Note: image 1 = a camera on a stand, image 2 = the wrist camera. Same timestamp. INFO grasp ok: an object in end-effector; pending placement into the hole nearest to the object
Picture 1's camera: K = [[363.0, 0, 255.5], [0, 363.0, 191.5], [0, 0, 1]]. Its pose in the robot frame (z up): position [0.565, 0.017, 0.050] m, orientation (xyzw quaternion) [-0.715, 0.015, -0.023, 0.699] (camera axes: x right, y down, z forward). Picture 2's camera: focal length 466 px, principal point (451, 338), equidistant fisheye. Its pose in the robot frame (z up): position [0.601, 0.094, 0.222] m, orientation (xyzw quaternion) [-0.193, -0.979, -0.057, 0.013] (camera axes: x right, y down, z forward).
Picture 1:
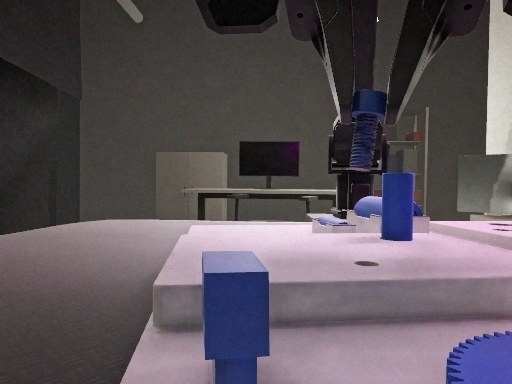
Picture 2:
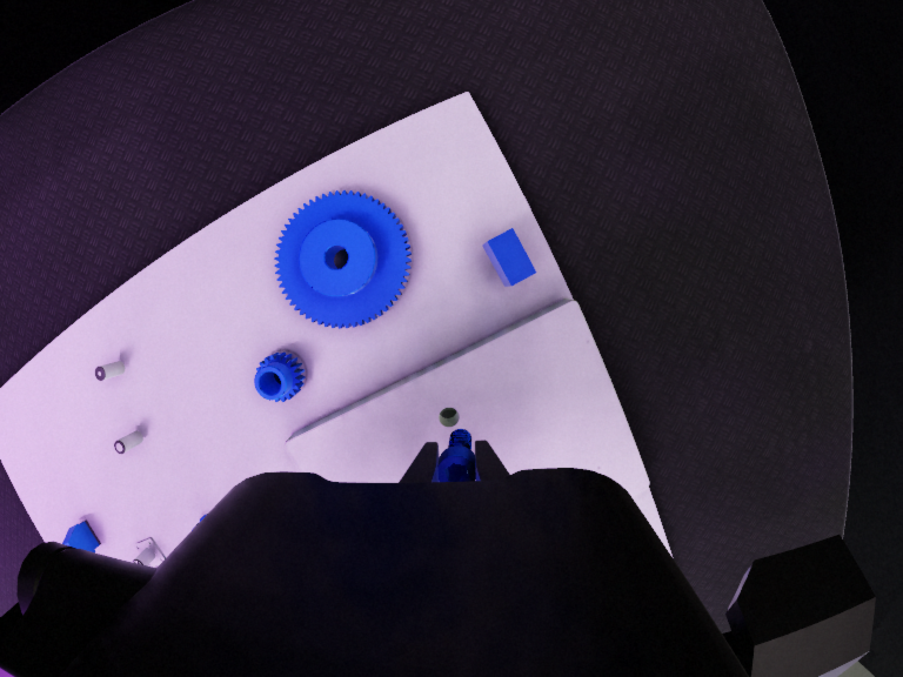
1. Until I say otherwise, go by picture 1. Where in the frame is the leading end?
(360, 169)

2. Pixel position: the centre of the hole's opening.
(366, 263)

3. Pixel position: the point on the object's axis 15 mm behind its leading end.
(366, 129)

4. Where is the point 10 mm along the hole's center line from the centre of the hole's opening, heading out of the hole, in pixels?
(367, 236)

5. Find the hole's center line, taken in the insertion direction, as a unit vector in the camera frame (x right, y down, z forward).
[-0.01, 1.00, 0.02]

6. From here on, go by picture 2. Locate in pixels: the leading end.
(460, 438)

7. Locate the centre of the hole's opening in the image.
(449, 417)

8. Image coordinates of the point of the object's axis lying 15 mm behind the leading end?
(458, 456)

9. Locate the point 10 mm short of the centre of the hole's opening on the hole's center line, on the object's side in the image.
(450, 423)

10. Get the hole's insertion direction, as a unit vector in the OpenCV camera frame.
[-0.05, -0.11, 0.99]

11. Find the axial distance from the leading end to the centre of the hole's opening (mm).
35

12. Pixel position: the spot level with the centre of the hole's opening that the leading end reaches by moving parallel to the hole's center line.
(455, 413)

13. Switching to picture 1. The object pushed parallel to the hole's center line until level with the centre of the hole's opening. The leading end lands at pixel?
(358, 263)

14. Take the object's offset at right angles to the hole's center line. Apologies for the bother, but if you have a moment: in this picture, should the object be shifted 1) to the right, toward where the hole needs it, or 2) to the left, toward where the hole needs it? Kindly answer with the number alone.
1

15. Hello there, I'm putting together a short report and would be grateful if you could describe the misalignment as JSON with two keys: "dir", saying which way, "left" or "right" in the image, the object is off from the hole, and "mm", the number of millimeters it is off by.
{"dir": "left", "mm": 3}

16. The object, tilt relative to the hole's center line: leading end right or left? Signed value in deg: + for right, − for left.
-7

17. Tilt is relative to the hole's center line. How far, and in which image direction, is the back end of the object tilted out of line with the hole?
7° to the right

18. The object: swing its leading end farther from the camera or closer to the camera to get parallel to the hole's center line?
Farther

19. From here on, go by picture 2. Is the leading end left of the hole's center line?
No

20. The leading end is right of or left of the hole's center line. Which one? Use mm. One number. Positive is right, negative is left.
+3
